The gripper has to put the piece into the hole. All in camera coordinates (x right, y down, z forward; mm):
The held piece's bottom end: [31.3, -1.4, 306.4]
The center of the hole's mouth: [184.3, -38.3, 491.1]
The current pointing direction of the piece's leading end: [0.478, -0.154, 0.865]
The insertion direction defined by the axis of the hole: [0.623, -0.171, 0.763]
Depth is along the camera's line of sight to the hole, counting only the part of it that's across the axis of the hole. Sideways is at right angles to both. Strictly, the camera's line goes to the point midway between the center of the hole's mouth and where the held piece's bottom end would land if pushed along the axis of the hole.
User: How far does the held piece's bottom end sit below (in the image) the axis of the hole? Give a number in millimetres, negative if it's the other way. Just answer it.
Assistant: -5
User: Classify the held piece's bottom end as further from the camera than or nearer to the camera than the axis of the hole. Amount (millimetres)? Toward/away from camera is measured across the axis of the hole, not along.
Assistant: 0 mm
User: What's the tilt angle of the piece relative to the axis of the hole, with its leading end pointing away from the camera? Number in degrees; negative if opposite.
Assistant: 10
